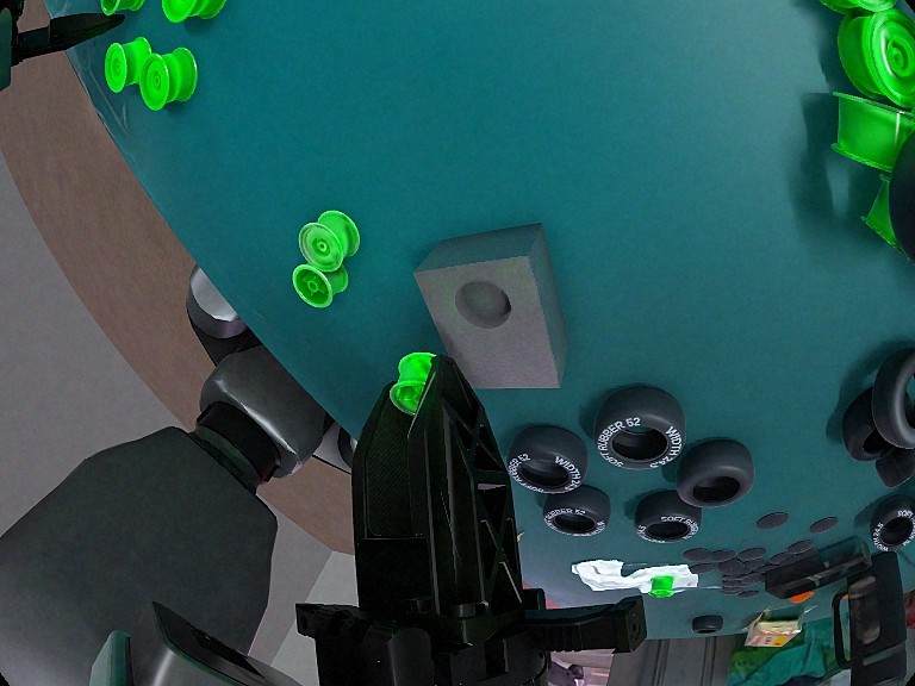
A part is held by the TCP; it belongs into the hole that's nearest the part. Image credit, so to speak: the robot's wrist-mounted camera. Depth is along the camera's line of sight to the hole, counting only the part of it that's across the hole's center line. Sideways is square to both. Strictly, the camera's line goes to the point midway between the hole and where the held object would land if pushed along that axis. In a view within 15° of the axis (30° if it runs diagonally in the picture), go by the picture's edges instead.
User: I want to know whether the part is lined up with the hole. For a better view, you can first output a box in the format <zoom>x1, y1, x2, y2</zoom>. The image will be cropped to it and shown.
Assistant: <zoom>350, 210, 560, 420</zoom>
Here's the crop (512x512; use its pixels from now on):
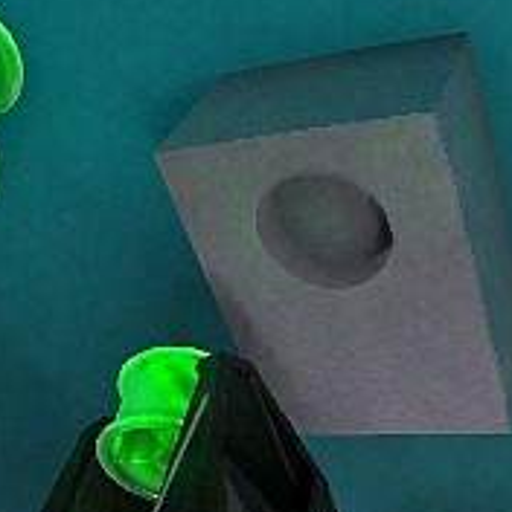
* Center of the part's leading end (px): (189, 394)
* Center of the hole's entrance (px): (322, 231)
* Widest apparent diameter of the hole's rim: 141 px
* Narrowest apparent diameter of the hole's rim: 111 px
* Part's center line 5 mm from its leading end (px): (182, 423)
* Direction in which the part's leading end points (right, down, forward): [0.15, -0.71, 0.68]
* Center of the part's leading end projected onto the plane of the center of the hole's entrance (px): (263, 266)

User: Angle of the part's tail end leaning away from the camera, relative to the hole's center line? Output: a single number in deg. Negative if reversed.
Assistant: 1

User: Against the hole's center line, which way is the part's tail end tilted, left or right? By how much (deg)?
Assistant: Right, 12°

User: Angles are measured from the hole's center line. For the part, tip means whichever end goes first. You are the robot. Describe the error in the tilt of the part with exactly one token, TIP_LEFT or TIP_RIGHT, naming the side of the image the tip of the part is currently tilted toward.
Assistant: TIP_LEFT

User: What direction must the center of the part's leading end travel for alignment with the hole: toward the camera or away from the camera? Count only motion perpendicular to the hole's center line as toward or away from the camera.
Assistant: Toward

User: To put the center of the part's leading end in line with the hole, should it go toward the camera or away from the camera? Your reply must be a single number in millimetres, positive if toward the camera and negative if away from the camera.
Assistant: 12.2
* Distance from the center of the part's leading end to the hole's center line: 13.4 mm
